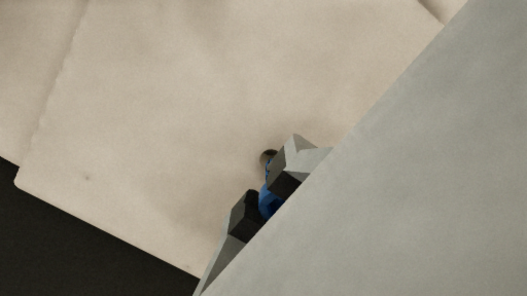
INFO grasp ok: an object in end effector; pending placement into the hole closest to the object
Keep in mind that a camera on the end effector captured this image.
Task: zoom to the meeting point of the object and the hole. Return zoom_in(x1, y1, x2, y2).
zoom_in(230, 120, 340, 230)
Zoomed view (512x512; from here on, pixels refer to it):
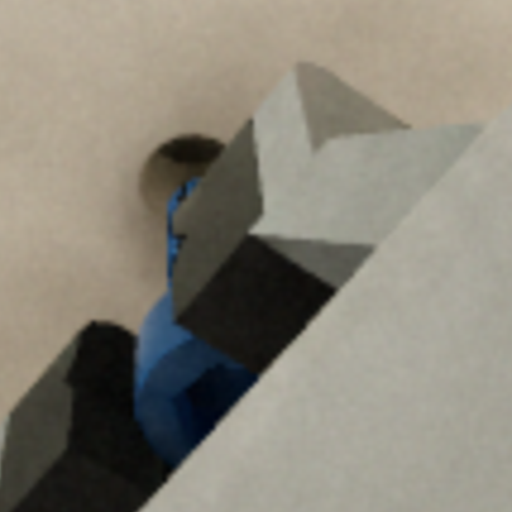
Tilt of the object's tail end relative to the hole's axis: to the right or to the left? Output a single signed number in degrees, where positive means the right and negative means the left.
1
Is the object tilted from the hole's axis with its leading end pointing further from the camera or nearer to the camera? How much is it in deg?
0°
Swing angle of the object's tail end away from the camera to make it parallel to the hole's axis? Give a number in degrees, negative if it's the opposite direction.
0
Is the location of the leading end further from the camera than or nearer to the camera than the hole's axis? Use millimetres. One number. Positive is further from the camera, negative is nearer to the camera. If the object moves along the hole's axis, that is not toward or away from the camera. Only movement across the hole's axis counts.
2
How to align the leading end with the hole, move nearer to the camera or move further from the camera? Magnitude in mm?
nearer, 2 mm
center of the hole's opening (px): (193,185)
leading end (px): (214,216)
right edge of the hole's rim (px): (245,183)
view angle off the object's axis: 28°
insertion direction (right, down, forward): [0.01, -0.41, 0.91]
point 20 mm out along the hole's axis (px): (196,306)
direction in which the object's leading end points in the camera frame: [-0.01, -0.41, 0.91]
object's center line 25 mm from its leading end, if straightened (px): (223,384)
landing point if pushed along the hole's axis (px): (213,204)
